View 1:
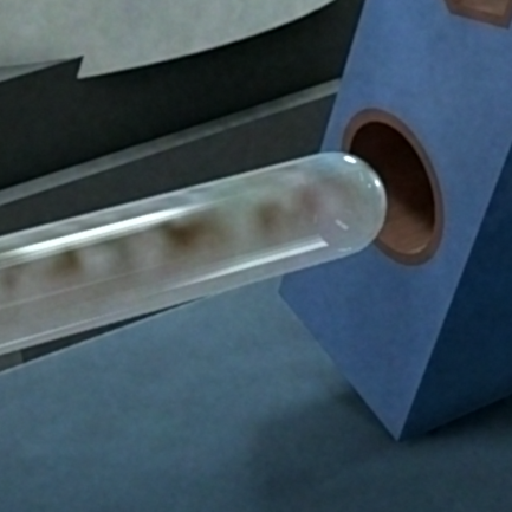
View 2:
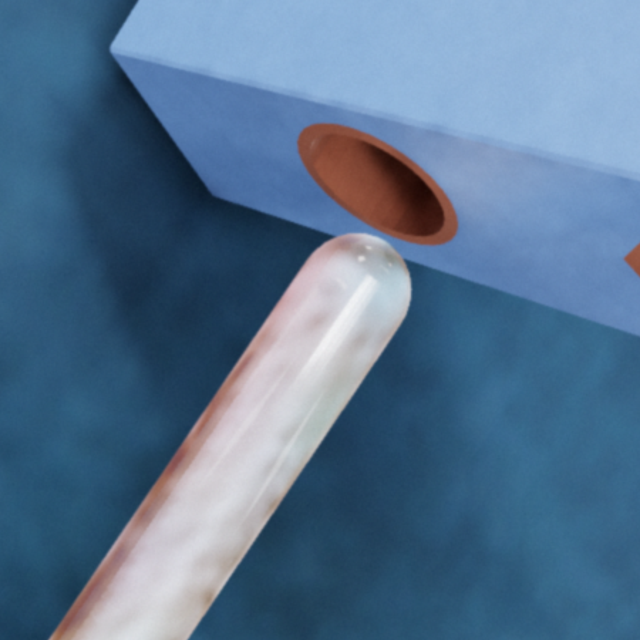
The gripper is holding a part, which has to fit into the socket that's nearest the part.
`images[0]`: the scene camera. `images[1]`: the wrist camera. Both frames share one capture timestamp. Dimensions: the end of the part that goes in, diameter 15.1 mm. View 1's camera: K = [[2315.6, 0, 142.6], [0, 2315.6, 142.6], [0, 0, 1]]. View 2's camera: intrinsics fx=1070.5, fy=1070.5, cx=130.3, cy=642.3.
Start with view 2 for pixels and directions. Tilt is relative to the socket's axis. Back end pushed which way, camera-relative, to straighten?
Away from the camera.
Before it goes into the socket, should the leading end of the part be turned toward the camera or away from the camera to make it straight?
toward
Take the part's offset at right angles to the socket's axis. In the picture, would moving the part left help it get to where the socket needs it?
Yes
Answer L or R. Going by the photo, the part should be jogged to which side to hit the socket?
L
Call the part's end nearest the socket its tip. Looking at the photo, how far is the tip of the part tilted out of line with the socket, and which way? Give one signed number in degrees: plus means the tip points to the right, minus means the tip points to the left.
2°
